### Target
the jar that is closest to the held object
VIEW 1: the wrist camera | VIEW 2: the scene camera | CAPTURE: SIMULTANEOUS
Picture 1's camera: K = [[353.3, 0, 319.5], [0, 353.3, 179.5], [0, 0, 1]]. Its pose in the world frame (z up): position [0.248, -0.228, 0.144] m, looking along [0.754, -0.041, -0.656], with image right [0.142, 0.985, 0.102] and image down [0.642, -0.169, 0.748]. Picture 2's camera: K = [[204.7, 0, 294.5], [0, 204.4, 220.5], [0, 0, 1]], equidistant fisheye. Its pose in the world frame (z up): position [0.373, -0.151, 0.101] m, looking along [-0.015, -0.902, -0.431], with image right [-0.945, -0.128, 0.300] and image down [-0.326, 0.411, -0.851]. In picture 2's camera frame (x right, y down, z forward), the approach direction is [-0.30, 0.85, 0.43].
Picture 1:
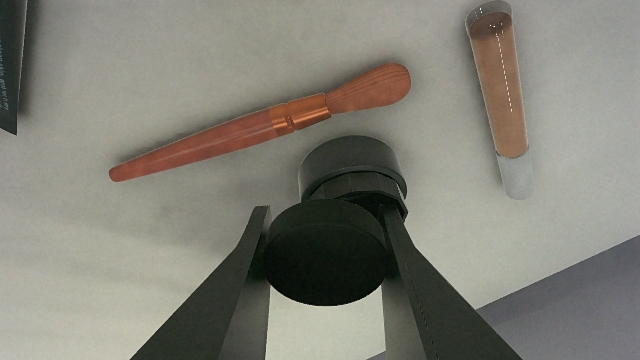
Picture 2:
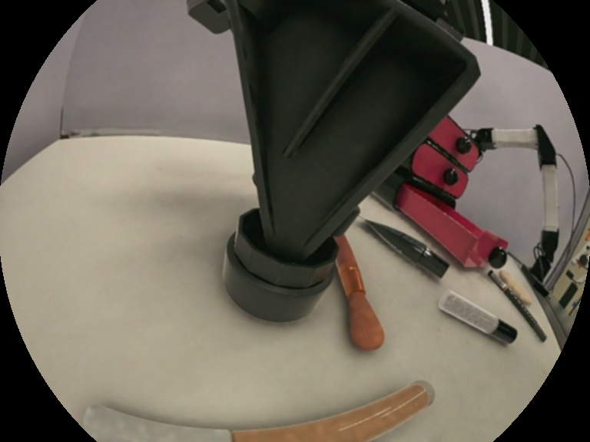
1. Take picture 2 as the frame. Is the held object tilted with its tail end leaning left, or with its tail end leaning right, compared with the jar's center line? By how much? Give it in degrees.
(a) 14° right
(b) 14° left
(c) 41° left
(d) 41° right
a
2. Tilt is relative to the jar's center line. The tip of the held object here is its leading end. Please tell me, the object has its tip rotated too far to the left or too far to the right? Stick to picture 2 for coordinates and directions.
Too far to the left.
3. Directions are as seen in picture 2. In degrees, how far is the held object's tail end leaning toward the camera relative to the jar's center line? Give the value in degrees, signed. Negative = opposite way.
-5
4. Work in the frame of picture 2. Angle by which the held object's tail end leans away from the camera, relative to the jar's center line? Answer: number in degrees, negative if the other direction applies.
5
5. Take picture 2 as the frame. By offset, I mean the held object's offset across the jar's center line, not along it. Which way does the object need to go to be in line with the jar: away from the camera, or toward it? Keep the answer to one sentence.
It needs to go toward the camera.
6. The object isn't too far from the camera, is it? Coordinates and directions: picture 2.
Yes, it is.
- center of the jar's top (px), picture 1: (358,221)
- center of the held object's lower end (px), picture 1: (325,243)
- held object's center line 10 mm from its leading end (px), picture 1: (325,263)
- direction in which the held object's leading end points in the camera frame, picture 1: [0.01, -0.59, 0.81]
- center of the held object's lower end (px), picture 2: (299,202)
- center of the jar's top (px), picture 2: (290,232)
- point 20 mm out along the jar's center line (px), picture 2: (306,185)
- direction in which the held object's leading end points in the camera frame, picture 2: [-0.52, 0.78, 0.34]
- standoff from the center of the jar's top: 7.6 mm
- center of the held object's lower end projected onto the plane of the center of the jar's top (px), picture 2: (294,217)
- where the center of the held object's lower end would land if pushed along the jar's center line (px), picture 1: (323,227)
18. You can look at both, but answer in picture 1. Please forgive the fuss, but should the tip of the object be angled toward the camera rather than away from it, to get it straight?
Yes
